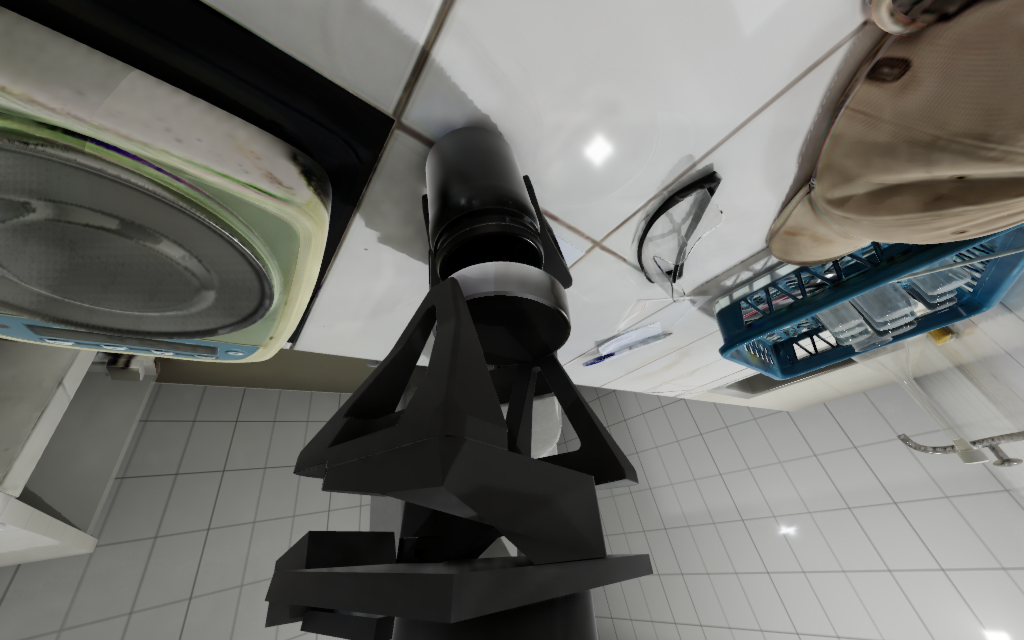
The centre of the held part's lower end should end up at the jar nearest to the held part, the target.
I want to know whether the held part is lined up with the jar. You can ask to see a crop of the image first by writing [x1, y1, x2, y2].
[370, 170, 570, 370]
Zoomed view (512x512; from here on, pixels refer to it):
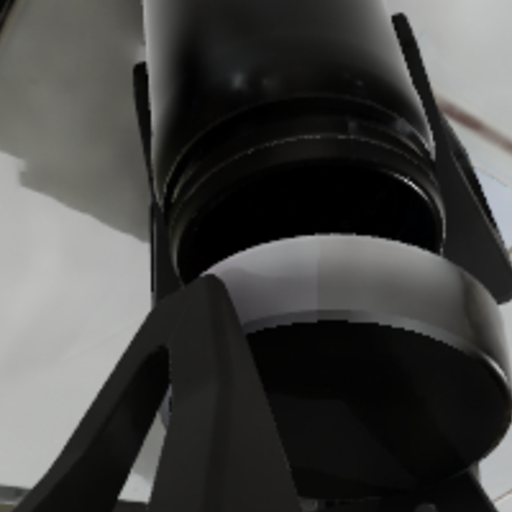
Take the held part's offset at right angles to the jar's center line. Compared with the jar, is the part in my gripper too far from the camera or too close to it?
It's too close to the camera.
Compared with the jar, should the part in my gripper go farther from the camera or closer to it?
It should go farther from the camera.
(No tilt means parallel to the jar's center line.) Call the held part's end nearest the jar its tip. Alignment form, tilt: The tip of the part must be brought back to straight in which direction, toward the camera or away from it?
The tip must be brought back 4.6° toward the camera.
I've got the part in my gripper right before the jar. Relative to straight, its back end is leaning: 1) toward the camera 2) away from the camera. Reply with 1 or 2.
1
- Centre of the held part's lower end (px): (338,352)
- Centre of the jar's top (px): (314,259)
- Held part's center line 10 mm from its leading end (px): (337,394)
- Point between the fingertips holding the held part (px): (320,378)
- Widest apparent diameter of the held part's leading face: 337 px
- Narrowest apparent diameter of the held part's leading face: 205 px
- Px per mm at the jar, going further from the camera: 3.0
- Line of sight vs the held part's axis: 52.8 deg
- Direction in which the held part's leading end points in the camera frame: [-0.01, -0.82, 0.57]
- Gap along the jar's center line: 26.1 mm
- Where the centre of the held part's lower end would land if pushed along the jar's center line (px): (317,251)
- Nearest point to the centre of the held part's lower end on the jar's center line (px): (334,360)
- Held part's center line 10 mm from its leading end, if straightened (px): (347,395)
